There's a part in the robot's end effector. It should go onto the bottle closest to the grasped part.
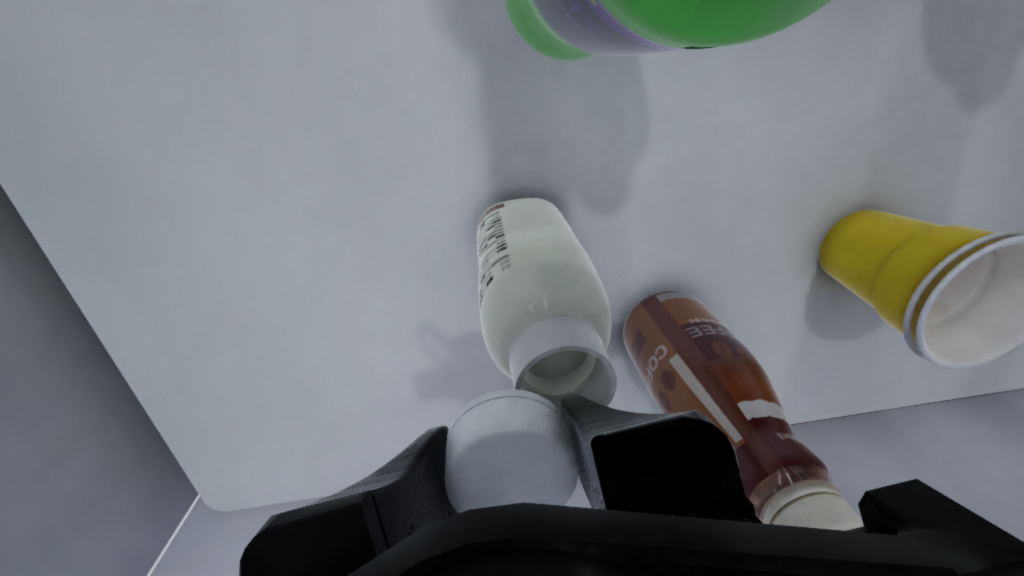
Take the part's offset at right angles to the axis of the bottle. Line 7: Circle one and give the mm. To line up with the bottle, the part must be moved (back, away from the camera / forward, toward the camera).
Forward, toward the camera, 10.4 mm
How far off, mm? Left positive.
21.5 mm
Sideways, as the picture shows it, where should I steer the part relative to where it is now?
Further right
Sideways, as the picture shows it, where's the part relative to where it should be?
Too far left
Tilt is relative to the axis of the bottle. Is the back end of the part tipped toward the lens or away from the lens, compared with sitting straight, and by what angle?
Toward the lens, 6°
